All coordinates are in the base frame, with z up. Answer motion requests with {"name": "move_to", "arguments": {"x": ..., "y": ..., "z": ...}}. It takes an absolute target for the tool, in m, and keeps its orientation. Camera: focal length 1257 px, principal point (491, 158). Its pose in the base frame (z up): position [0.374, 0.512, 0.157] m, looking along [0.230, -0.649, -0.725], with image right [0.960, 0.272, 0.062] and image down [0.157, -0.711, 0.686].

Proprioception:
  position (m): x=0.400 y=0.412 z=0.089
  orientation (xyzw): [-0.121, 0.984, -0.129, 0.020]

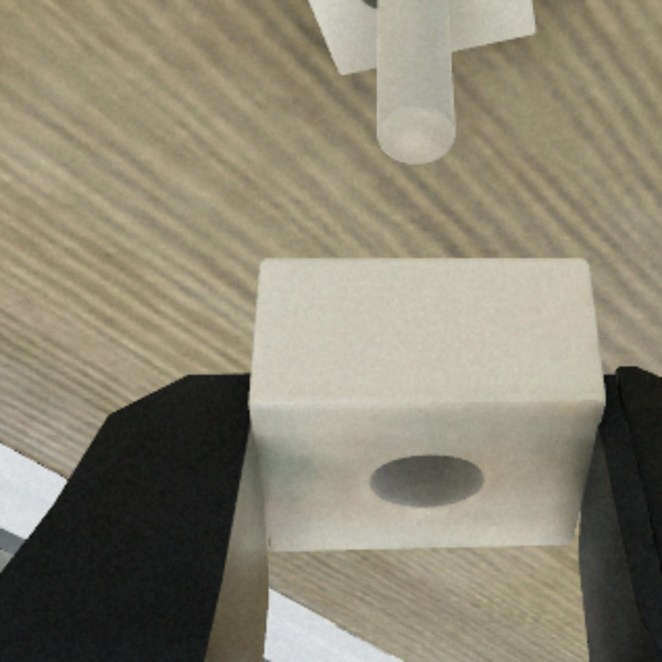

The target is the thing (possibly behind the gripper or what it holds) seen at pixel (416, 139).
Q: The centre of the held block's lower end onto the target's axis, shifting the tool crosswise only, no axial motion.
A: {"name": "move_to", "arguments": {"x": 0.400, "y": 0.411, "z": 0.089}}
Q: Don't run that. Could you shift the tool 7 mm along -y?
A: {"name": "move_to", "arguments": {"x": 0.400, "y": 0.405, "z": 0.089}}
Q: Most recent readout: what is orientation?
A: [-0.121, 0.984, -0.129, 0.020]
